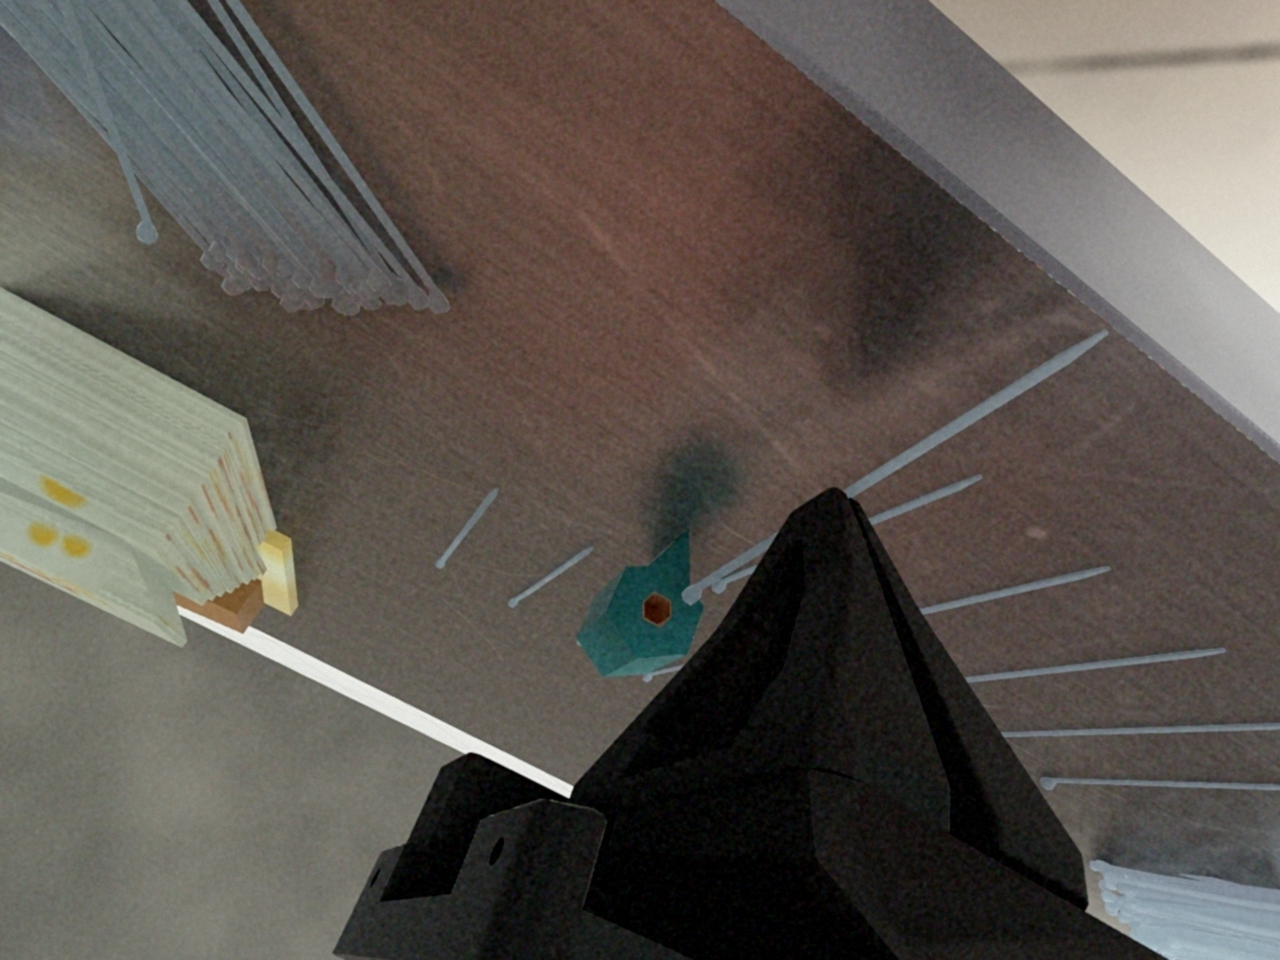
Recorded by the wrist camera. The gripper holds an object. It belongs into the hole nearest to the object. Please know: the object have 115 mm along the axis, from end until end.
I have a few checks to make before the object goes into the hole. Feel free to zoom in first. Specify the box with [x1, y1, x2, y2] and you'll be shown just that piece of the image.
[610, 510, 790, 690]
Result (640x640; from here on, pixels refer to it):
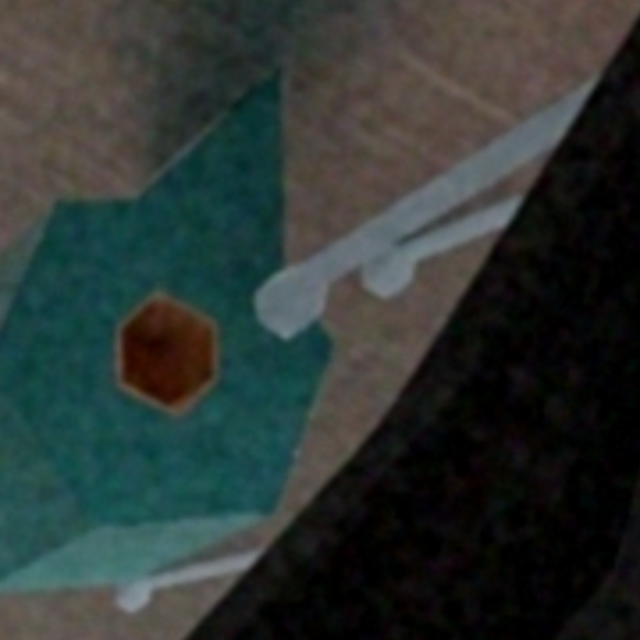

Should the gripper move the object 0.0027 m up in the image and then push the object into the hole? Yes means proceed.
No. Tilt the object's tail end 13.2° left and 7.8° down in the image, pivoting on its leading end. Then make that move, and slide it straight in.
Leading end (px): (269, 314)
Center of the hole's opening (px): (167, 353)
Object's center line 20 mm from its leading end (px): (429, 215)
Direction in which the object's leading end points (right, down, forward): [-0.52, 0.48, 0.71]
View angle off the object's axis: 42.2°
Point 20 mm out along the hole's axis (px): (254, 293)
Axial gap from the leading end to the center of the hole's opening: 0.0237 m
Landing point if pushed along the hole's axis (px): (163, 384)
